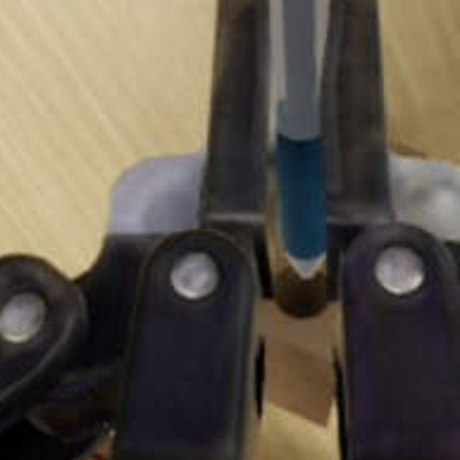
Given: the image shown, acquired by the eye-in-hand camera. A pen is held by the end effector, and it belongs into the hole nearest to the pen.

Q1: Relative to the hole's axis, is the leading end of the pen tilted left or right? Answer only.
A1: right

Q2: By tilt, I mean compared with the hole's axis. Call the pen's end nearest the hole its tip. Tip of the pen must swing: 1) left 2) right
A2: 1

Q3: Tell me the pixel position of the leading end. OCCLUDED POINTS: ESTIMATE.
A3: (306, 275)

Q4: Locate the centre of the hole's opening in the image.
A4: (301, 291)

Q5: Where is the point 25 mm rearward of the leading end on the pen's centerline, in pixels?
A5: (305, 209)

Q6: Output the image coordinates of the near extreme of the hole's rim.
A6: (297, 318)

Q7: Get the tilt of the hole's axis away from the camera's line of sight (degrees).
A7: 28

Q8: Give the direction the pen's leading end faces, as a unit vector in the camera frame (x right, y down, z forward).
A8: [0.06, 0.64, 0.77]

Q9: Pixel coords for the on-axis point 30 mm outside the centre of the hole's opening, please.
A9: (314, 215)

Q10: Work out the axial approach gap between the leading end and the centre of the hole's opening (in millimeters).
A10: 7.2

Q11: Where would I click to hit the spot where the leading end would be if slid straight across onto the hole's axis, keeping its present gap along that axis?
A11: (304, 274)

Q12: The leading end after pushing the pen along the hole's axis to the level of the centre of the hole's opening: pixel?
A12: (304, 291)
